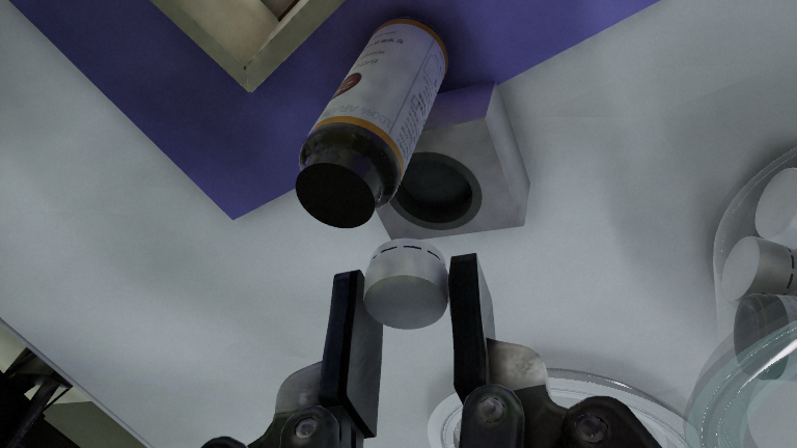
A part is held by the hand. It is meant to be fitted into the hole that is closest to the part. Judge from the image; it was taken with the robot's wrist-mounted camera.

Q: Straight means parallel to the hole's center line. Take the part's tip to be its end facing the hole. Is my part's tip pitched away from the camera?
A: Yes.
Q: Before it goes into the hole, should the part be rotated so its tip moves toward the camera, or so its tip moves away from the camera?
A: It should be rotated so its tip moves toward the camera.
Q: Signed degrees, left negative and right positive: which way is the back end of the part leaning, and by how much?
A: +10°
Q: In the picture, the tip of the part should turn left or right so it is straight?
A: right
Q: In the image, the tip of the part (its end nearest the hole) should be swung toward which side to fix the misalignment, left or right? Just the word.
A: right
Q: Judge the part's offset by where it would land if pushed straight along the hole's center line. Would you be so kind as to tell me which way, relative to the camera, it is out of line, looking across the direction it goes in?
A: Toward the camera
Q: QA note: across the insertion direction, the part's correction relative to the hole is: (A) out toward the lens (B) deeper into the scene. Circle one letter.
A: B
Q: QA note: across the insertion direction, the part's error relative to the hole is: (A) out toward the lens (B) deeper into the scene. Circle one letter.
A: A
